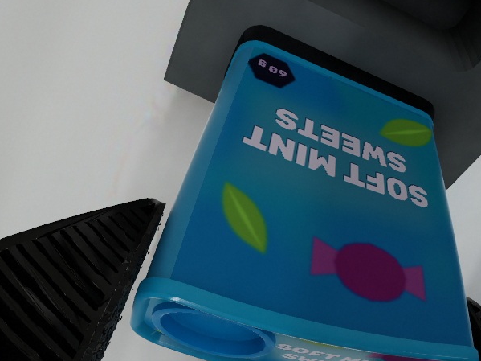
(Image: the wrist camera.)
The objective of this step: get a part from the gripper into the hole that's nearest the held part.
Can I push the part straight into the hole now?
Not yet. Shift the part 0.7 mm right and 1.9 mm toward the camera. Then slide it straight in.

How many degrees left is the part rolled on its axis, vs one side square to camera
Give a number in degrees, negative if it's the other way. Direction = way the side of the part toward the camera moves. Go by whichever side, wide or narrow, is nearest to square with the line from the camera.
-22

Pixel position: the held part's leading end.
[327, 111]

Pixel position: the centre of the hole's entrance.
[330, 99]

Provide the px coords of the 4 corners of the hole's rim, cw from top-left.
[249, 17], [443, 107], [396, 163], [218, 88]

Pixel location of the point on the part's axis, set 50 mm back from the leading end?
[319, 211]

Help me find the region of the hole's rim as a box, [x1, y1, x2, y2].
[218, 17, 443, 163]

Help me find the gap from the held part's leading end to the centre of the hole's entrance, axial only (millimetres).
5.9 mm

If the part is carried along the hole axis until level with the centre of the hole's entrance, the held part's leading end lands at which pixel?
[328, 102]

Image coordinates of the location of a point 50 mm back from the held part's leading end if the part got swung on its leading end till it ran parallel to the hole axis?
[318, 211]

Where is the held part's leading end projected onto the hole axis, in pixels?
[329, 108]
